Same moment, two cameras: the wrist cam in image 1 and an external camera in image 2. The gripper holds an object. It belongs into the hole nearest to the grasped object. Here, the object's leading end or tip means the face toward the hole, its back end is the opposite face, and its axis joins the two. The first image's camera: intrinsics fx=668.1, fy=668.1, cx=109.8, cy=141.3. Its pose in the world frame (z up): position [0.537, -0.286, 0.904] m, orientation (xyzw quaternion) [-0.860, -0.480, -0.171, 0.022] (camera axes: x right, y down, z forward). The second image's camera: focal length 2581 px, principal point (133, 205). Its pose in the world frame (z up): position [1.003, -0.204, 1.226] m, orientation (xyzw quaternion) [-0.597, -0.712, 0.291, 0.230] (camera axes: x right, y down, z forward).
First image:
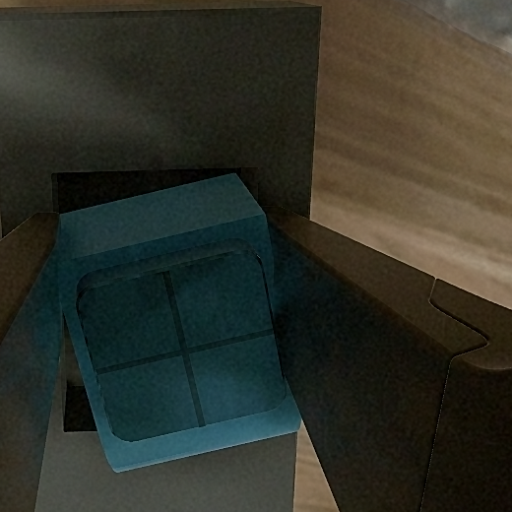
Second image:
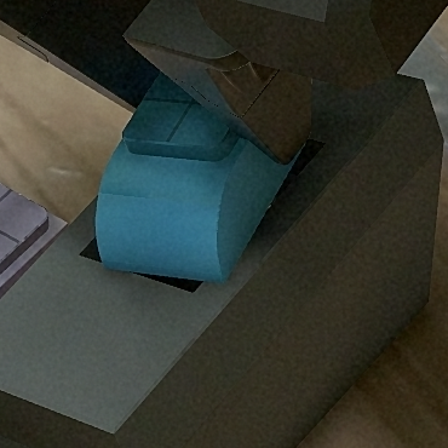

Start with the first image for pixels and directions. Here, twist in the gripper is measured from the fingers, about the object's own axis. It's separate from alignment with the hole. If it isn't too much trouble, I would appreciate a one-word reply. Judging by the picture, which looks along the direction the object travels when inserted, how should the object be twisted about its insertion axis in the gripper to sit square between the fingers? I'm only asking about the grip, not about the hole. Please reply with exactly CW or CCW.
CW
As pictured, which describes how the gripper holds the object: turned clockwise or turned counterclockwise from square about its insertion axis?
It's held turned counterclockwise from square.
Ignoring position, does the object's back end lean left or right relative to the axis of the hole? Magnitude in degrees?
1° right
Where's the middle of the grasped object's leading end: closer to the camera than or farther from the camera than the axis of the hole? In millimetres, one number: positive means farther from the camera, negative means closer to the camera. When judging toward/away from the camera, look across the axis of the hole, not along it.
1.7
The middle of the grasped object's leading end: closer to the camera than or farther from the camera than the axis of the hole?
Farther
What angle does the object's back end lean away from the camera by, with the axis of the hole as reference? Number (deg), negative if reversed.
1
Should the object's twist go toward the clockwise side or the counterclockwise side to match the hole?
clockwise
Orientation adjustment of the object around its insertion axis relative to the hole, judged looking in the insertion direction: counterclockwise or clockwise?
clockwise
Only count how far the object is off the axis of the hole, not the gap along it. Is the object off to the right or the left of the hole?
It's off to the right.
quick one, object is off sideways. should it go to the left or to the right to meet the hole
to the left
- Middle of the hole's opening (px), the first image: (156, 306)
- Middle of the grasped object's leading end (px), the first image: (173, 314)
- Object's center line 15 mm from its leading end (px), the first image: (186, 363)
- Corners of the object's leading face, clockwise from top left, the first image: (54, 214), (235, 171), (281, 405), (118, 443)
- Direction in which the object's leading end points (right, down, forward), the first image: [-0.04, -0.26, 0.96]
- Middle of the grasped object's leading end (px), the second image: (207, 202)
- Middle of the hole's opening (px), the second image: (202, 199)
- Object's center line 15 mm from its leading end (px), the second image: (188, 154)
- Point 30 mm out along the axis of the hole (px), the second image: (161, 101)
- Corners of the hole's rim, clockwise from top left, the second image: (210, 112), (326, 143), (193, 293), (78, 255)
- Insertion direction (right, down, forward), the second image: [0.32, 0.72, 0.61]
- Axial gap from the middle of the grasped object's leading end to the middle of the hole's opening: 1.0 mm
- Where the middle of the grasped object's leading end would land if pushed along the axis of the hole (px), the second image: (209, 205)
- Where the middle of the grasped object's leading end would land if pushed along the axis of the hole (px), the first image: (173, 312)
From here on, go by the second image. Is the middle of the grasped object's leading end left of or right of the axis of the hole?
Right
